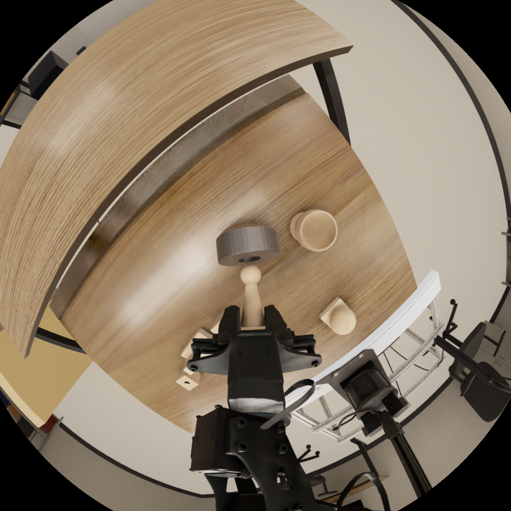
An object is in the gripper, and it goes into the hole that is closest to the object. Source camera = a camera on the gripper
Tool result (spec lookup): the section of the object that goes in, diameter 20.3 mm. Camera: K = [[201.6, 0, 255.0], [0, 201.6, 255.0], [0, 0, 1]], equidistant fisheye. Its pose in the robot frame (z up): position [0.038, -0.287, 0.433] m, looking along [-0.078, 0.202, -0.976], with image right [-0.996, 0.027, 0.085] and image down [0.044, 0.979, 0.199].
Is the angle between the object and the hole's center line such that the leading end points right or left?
right
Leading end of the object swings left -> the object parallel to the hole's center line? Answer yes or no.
yes
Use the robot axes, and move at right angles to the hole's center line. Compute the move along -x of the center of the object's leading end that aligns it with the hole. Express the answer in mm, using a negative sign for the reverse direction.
0.2
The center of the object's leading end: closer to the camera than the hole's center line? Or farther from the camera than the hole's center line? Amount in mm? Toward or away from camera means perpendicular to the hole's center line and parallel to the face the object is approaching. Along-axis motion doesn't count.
Unclear from this view: probably between 10.0 mm closer and 10.0 mm farther. I'd look again from closer, or from another side.
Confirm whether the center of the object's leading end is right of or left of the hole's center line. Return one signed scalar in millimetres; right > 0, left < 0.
-0.2
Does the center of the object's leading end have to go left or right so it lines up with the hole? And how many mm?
right, 0.2 mm
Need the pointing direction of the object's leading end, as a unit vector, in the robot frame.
[-0.01, -0.90, -0.43]
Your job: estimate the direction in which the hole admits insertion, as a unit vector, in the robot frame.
[0.08, -0.90, -0.42]
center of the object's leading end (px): (250, 264)
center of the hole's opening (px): (249, 259)
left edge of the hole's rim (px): (238, 261)
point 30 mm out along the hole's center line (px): (253, 289)
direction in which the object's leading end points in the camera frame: [-0.05, -0.97, 0.24]
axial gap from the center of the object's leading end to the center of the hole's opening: 5.6 mm
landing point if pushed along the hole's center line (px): (249, 259)
